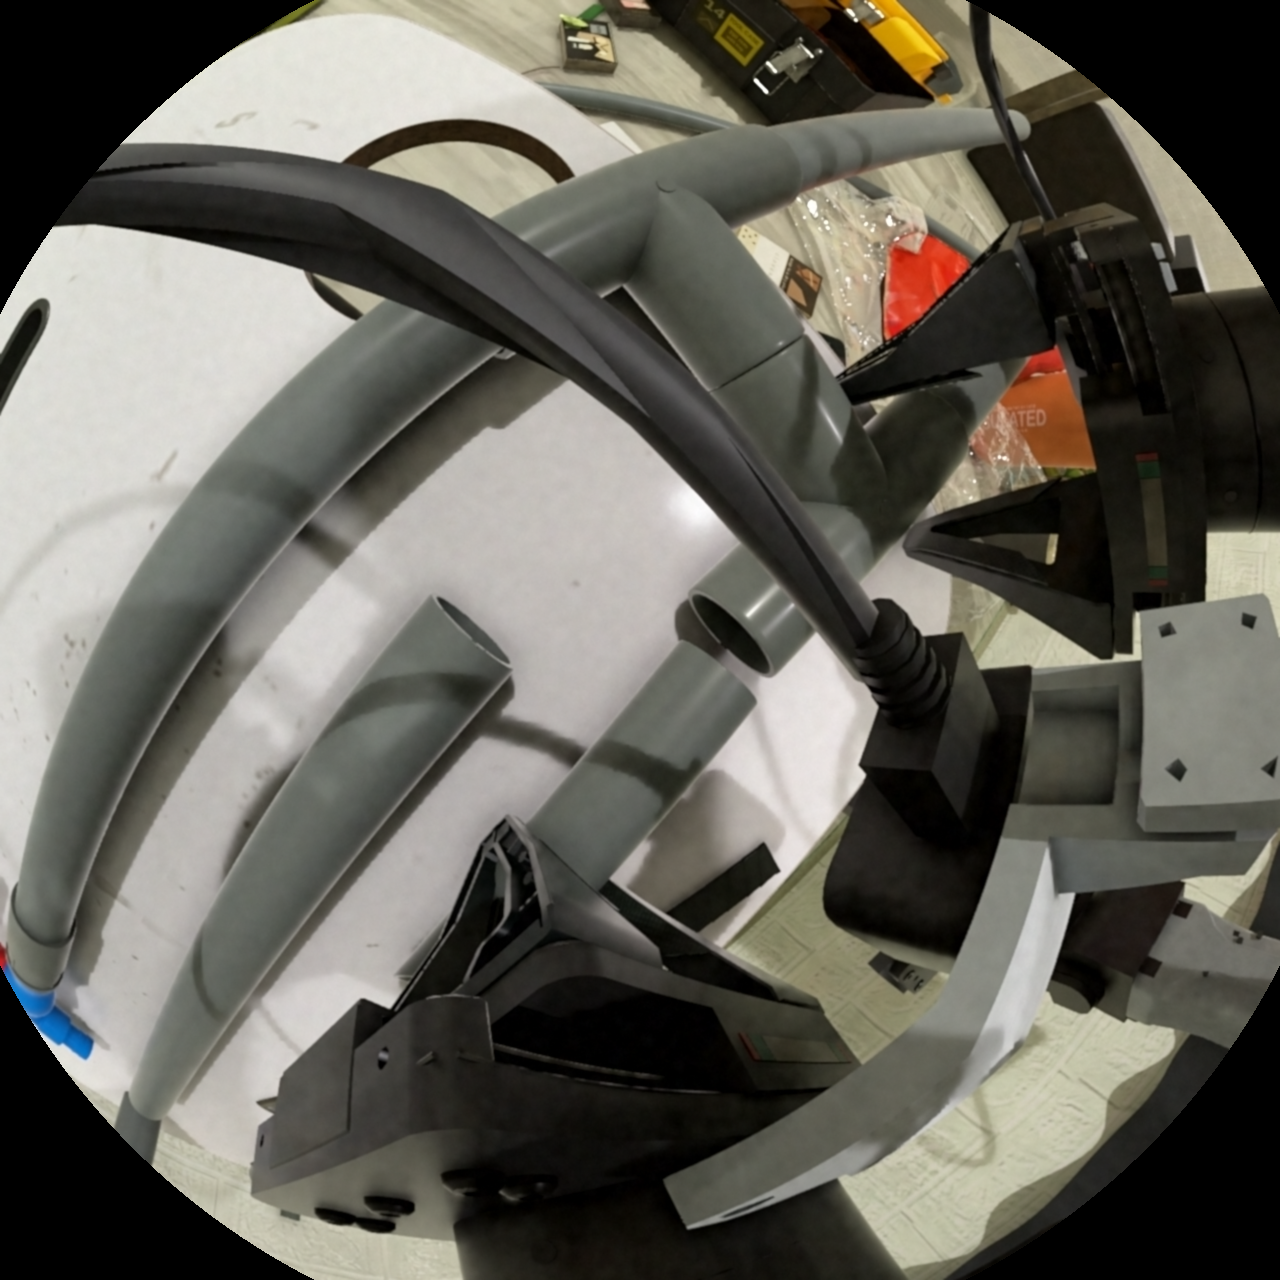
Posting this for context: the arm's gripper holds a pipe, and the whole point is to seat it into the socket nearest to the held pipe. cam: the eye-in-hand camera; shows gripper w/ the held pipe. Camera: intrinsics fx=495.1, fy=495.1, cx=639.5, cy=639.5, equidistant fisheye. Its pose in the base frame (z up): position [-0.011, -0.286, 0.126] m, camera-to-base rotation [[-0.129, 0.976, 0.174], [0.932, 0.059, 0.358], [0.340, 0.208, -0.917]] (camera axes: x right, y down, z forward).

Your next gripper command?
Swing the pipe's rear end 7° up in the image, pivoting on its leading end. Move the pipe 4.9 mm up in the image and 1.7 mm towards the camera. Then slide it straight in.
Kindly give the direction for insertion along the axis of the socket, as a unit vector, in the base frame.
[-0.74, 0.68, 0.00]
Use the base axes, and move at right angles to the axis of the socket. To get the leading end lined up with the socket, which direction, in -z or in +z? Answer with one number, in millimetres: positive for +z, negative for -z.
-1.0
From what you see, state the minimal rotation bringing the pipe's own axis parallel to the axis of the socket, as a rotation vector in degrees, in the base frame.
[1, 1, -7]
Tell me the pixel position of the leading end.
[718, 672]
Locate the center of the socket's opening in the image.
[730, 634]
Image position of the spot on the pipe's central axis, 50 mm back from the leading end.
[595, 818]
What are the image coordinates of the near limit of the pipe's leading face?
[725, 667]
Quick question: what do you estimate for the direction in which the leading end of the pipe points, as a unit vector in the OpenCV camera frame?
[0.64, -0.76, 0.10]
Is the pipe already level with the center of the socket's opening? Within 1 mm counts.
No
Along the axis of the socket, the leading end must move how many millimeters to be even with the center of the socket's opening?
9.1 mm
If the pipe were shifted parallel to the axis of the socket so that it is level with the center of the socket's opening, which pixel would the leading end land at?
[742, 648]
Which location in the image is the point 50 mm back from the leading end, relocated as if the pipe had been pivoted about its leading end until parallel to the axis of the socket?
[578, 803]
